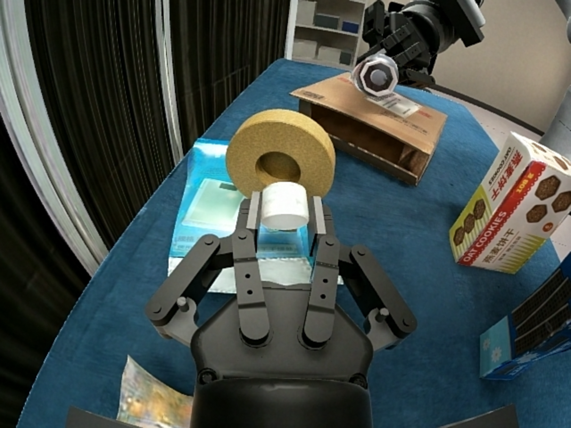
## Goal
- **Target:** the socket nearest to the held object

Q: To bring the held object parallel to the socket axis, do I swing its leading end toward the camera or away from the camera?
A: Away
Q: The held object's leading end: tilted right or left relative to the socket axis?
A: Left
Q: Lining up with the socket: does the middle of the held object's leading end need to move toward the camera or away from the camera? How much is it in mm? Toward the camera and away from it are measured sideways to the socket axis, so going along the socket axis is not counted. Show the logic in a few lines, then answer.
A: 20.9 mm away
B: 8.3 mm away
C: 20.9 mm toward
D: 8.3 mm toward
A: Leading end at (284, 191), socket at (277, 171)
Gap along the axis ≈ 30.8 mm
Pushed straight in, it lands at (291, 167)
Its miss has a component of 8.1 px toward the camera
Scale that way ≈ 0.98 px/mm
Offset = 8.1 / 0.98 = 8.3 mm
=> B
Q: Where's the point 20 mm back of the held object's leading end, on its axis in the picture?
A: (284, 217)
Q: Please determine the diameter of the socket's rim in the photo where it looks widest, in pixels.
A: 46 px
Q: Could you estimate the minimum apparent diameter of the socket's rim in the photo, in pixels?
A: 36 px
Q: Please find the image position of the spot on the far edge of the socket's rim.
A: (272, 187)
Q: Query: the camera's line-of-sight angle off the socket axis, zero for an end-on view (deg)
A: 38 deg
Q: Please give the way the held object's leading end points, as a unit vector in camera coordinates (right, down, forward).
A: [-0.02, -0.93, 0.38]
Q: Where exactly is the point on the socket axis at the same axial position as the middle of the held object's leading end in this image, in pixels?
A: (268, 195)
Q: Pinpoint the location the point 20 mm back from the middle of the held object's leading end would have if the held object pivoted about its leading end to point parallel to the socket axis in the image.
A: (278, 210)
